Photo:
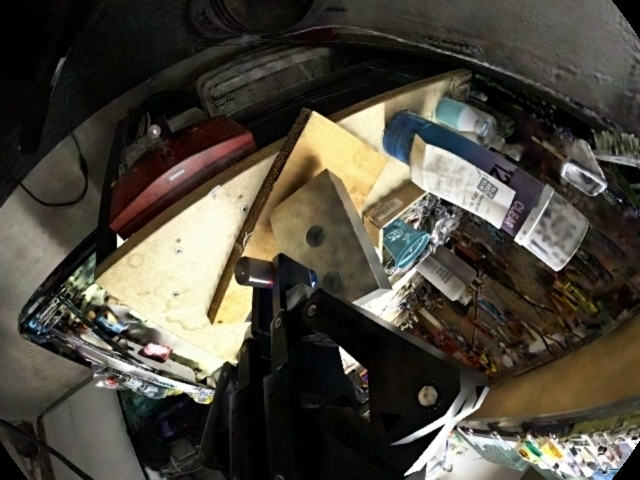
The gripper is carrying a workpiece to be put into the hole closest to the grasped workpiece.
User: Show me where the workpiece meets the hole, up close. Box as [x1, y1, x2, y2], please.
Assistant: [230, 190, 400, 360]
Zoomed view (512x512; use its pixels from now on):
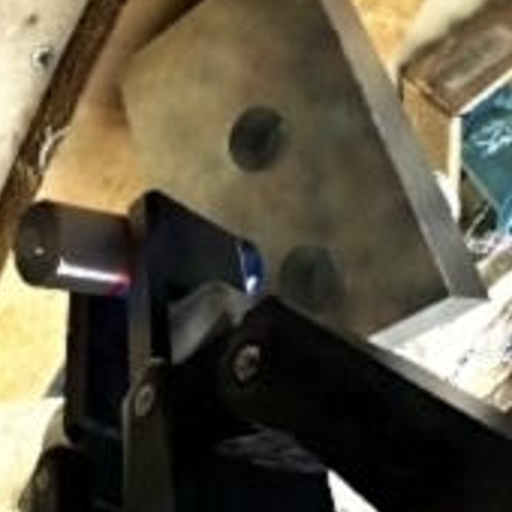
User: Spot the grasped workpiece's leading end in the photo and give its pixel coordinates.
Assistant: [237, 272]
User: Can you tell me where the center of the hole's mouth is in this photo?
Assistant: [308, 280]
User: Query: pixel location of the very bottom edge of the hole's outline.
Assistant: [304, 317]
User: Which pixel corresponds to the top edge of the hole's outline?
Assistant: [313, 243]
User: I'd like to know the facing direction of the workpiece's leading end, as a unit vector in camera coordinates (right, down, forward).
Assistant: [0.61, 0.20, 0.76]
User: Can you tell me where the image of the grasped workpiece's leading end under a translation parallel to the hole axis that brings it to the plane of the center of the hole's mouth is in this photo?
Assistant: [326, 282]
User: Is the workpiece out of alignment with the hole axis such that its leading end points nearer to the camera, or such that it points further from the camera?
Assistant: Nearer
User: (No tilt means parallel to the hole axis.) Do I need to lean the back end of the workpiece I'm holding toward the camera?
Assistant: Yes.
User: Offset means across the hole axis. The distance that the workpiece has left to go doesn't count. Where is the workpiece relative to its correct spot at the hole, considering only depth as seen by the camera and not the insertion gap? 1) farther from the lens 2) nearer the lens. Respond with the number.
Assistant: 2
